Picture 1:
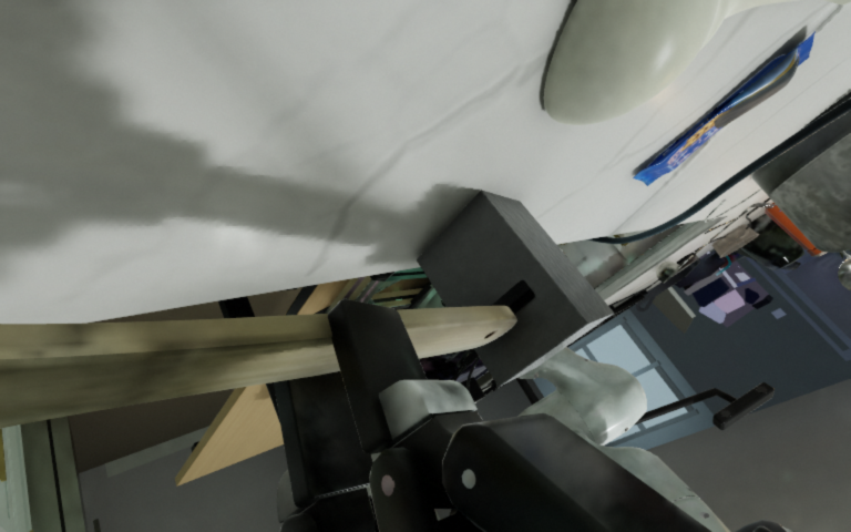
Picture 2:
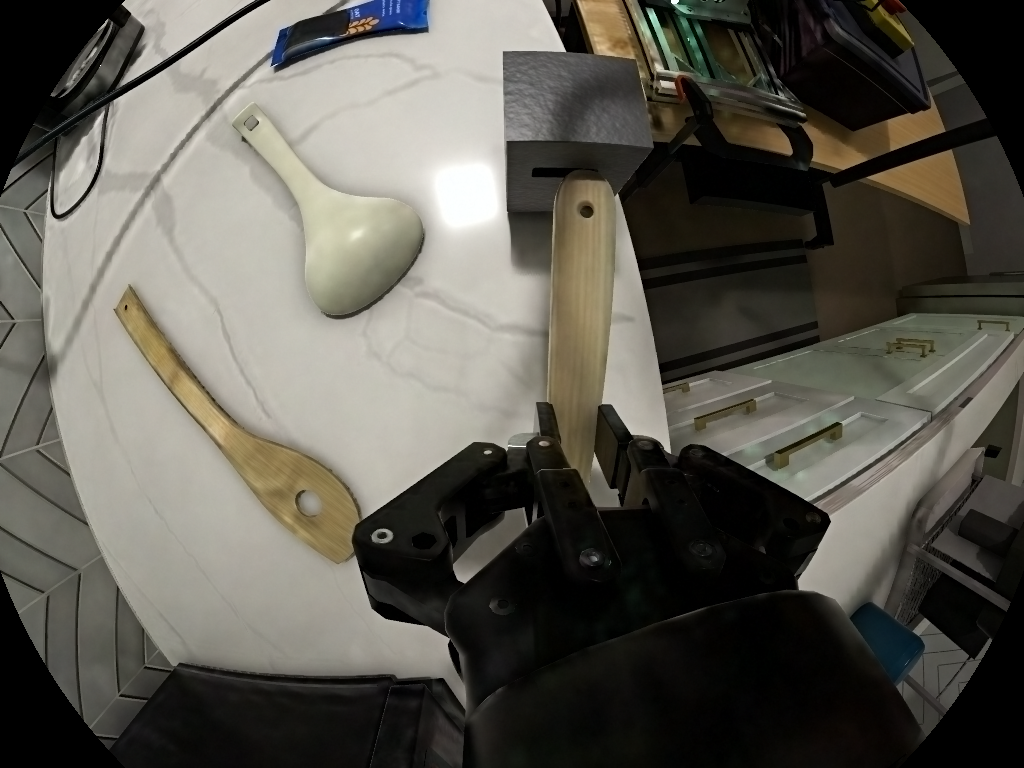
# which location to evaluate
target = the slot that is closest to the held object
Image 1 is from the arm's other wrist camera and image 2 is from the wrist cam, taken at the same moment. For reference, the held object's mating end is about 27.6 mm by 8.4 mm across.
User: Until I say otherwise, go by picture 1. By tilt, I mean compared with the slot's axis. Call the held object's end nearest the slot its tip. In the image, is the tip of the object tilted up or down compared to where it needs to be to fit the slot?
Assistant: down
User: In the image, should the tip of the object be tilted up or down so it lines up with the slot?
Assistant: up
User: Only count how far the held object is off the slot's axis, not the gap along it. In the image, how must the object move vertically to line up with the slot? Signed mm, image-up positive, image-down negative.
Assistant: +10.0 mm
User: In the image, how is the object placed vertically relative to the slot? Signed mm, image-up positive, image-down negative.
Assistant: -10.0 mm
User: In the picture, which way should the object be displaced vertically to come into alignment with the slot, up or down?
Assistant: Up
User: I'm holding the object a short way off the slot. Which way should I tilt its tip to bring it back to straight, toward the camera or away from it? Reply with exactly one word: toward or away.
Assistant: toward
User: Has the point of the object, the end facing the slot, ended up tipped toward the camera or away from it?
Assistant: Away from it
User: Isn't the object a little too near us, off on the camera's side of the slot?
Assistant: No
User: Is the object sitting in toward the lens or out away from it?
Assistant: out
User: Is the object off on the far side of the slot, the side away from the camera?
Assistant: Yes
